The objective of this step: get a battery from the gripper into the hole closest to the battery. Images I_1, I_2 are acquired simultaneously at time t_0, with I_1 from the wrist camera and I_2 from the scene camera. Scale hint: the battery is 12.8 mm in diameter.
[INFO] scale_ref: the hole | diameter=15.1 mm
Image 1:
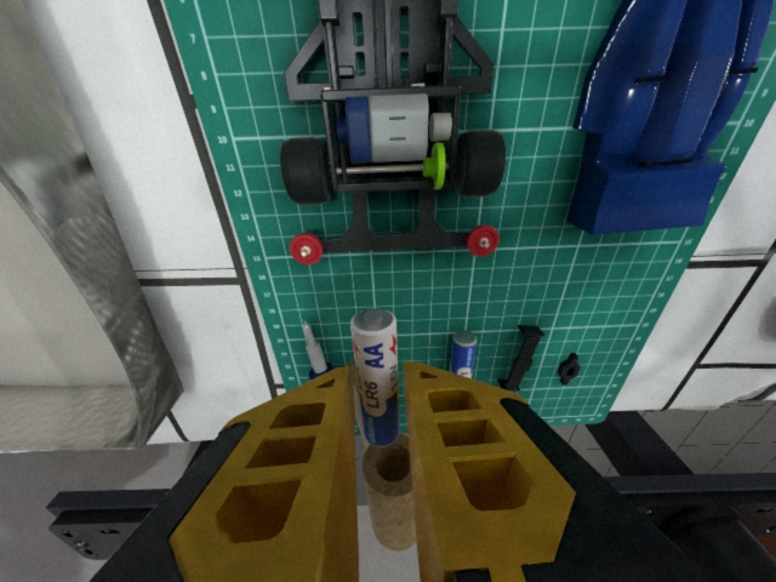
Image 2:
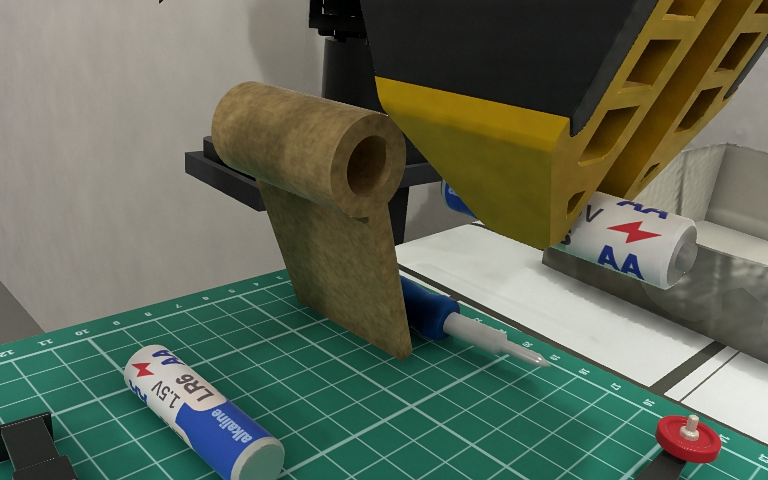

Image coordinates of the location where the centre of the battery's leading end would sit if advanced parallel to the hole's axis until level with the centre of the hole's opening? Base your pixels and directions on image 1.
(385, 467)

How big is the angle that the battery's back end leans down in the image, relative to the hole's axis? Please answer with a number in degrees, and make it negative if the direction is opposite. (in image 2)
1

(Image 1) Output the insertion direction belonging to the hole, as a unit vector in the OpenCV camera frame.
[0.05, 0.87, 0.50]

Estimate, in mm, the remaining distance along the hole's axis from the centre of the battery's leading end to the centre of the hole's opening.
23.3 mm

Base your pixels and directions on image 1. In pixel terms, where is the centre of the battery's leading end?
(381, 432)

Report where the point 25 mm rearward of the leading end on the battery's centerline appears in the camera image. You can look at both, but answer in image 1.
(378, 382)

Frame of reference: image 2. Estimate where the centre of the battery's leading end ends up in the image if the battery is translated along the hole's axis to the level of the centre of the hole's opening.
(381, 156)

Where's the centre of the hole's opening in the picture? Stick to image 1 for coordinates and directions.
(393, 461)

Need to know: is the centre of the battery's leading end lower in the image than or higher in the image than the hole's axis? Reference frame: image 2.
Higher

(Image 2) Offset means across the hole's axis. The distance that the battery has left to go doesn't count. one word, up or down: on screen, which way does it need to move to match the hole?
down

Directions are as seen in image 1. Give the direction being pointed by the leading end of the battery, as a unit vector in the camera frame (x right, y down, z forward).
[0.04, 0.87, 0.48]

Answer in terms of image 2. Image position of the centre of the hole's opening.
(370, 166)

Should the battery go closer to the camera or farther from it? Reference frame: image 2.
Closer

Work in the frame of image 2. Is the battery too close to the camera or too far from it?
Too far

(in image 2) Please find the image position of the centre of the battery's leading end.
(457, 180)

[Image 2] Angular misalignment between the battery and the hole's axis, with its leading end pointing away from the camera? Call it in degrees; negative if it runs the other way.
0

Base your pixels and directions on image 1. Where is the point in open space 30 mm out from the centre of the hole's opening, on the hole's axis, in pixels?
(390, 414)

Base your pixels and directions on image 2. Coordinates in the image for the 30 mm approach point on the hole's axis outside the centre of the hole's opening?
(470, 200)

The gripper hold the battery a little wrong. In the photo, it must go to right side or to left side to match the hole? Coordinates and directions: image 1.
Right side

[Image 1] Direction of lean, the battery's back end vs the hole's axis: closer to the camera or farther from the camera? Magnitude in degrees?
1° farther
